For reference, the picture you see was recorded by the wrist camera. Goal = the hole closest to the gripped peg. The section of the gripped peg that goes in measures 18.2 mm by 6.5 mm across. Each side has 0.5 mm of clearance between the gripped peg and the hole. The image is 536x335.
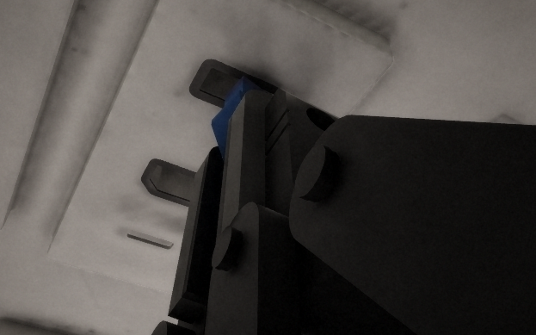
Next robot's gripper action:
Swing the gripped peg's back end 9° away from the viewer, pivoting on its leading end. Turn it 11° anticlockwise, as seen from its back end. Move the gripped peg 5.3 mm to the left. Then guide it straight in.
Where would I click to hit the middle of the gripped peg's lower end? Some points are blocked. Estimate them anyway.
(265, 107)
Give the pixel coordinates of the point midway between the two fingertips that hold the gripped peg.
(269, 169)
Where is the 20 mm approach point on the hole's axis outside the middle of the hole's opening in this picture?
(238, 156)
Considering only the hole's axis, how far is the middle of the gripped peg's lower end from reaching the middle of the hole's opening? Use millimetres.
3.9 mm
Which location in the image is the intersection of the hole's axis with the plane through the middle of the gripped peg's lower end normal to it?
(242, 106)
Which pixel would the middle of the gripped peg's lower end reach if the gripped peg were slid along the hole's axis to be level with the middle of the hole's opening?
(265, 97)
